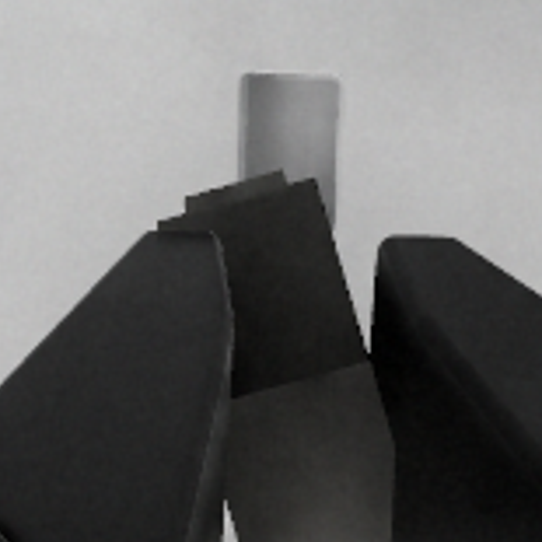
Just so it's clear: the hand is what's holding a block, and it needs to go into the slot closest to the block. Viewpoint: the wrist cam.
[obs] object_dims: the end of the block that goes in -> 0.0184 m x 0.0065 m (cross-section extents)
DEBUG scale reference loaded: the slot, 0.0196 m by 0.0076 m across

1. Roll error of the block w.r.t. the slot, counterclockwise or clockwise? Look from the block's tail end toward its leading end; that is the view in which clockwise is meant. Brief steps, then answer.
Across its leading end, its midline runs from (223, 334) to (322, 306)
Matched to the slot, that would run from (221, 319) to (324, 321)
So it's rolled about 17° counterclockwise
Final answer: Counterclockwise
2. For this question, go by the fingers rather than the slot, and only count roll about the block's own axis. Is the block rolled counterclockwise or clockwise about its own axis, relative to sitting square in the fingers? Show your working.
Across its leading end, its midline runs from (223, 334) to (322, 306)
Square in the fingers, that would run from (221, 319) to (324, 321)
So it's rolled about 17° counterclockwise
Final answer: Counterclockwise
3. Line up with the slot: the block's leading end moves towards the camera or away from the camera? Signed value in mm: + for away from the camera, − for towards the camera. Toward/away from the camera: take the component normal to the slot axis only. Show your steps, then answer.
Leading end at (272, 320), slot at (286, 197)
Gap along the axis ≈ 28.5 mm
Pushed straight in, it lands at (287, 199)
Its miss has a component of 1.6 px away from the camera
Scale that way ≈ 12.58 px/mm
Offset = 1.6 / 12.58 = 0.1 mm
Final answer: -0.1
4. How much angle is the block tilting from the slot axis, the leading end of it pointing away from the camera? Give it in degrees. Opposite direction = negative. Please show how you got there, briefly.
Leading end at (272, 320)
20 mm back along its center line: (299, 432)
If it were straight, that would be at (258, 443)
The difference has a component of 15.1 px towards the camera
At about 17.78 px/mm, that's 15.1 / 17.78 = 0.8 mm
Its tail end leans asin(0.8 / 20) = 2° that way, so its leading end points away from the camera
Final answer: 2
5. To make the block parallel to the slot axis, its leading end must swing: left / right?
Right
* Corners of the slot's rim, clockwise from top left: (240, 71), (340, 74), (331, 321), (233, 316)
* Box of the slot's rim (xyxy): [233, 71, 340, 321]
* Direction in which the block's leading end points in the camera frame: [0.00, -0.14, 0.99]
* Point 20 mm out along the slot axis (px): (276, 277)
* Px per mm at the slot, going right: 13.1
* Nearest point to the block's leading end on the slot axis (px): (271, 318)
